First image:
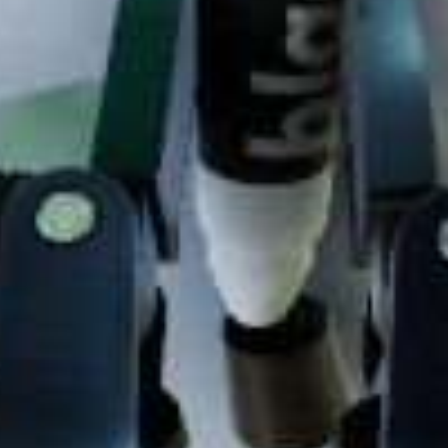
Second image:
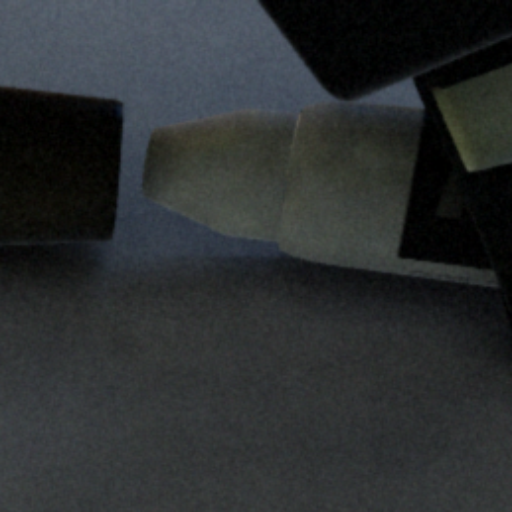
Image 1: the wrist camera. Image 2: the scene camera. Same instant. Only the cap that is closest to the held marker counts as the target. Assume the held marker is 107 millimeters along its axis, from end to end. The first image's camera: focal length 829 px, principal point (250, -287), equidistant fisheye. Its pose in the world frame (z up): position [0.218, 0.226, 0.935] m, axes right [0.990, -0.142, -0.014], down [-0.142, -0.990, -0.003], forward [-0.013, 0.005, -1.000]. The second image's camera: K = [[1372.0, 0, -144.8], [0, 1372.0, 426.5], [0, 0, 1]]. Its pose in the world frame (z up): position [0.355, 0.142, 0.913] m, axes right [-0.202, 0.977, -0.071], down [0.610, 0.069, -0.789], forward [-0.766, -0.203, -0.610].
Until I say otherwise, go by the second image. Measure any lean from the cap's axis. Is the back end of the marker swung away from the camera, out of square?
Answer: No
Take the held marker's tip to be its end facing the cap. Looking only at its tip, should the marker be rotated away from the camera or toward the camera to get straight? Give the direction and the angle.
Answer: Toward the camera, 9°
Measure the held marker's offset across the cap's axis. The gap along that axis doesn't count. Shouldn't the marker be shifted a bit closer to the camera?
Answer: Yes
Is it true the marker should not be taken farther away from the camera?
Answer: Yes
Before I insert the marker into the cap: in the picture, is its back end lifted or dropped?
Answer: Dropped
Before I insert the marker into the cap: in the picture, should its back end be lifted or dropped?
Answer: Lifted
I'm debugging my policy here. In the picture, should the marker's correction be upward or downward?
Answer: Downward
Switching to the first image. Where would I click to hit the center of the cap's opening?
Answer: (274, 323)
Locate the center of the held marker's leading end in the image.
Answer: (258, 309)
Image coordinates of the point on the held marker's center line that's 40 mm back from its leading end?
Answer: (266, 74)
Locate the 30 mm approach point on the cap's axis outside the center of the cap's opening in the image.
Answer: (245, 162)
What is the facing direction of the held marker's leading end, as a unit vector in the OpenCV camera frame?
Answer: [-0.02, 1.00, -0.01]
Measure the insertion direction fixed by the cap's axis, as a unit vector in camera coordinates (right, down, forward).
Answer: [0.14, 0.99, -0.01]
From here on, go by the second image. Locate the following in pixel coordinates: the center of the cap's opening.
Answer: (117, 171)
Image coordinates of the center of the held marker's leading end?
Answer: (149, 163)
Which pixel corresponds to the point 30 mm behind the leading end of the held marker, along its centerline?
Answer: (422, 192)
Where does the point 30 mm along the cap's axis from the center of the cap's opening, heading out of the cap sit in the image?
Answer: (388, 181)
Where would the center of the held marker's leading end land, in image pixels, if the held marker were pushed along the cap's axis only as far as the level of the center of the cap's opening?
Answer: (118, 161)
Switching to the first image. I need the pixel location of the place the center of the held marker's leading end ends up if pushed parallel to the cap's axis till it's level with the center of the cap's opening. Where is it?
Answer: (261, 325)
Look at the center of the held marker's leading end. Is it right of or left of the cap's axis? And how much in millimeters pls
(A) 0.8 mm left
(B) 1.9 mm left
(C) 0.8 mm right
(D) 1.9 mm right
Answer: B
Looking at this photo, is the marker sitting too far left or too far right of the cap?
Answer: It's sitting too far left.
